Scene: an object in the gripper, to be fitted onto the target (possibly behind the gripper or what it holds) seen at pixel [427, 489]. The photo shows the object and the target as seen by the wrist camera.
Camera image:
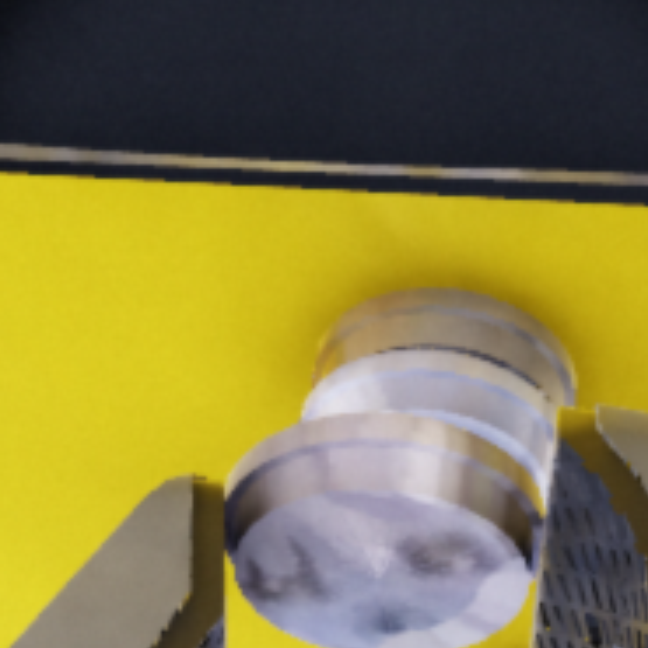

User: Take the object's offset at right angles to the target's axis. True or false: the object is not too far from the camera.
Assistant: True
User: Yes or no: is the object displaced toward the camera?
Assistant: Yes
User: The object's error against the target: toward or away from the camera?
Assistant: Toward
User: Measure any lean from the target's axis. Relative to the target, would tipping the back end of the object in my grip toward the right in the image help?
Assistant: No
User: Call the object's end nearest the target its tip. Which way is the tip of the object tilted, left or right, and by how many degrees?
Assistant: Left, 3 degrees
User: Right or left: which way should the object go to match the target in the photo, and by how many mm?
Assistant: Right, 3.7 mm
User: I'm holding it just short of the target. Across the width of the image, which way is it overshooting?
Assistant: To the left.
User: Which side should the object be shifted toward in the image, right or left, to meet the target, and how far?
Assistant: Right, 3.7 mm
